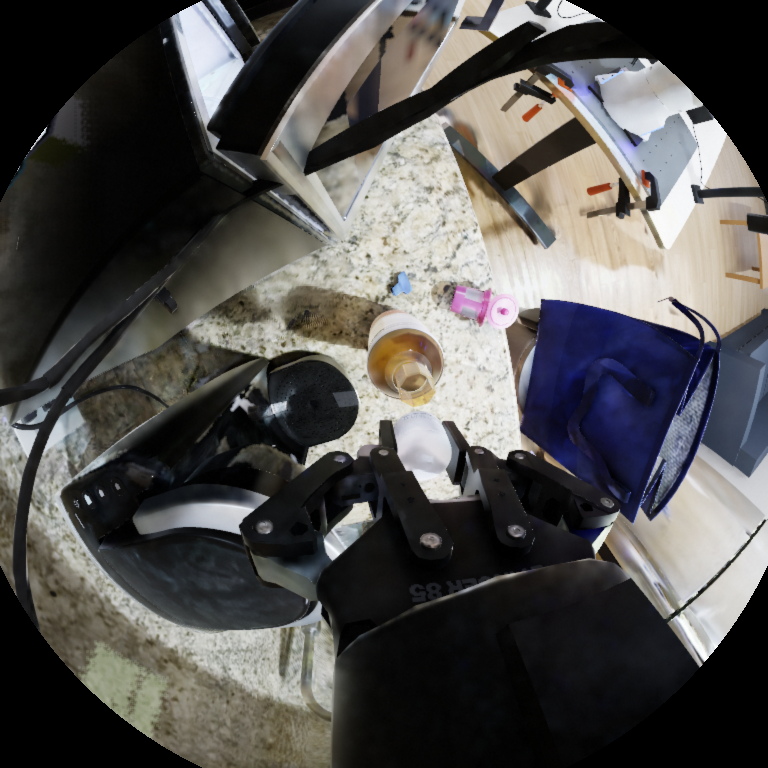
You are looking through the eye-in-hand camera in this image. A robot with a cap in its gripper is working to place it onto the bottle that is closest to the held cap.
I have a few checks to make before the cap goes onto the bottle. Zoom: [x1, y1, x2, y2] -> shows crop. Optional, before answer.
[340, 340, 510, 510]
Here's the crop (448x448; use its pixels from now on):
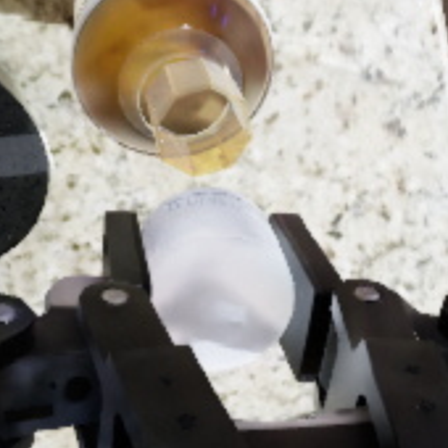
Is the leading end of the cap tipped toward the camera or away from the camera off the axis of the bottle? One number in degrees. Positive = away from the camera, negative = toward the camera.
6.0
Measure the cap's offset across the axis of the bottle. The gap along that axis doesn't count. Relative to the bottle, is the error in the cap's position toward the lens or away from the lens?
Away from the lens
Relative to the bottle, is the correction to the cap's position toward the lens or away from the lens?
Toward the lens
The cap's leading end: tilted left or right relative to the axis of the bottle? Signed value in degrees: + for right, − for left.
1.0
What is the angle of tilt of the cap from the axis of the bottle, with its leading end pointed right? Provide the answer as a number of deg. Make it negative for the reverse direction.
1.0
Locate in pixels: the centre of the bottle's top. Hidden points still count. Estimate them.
[203, 131]
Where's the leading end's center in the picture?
[205, 252]
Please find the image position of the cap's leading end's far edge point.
[223, 311]
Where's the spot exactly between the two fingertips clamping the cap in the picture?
[196, 251]
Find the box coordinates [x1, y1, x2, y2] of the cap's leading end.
[136, 186, 274, 313]
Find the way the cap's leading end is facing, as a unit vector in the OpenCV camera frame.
[0.02, -0.26, 0.96]
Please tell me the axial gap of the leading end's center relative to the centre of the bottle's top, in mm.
35 mm
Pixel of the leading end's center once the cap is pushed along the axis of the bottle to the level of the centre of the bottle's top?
[187, 183]
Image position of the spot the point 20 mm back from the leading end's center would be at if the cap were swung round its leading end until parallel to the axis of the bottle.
[218, 305]
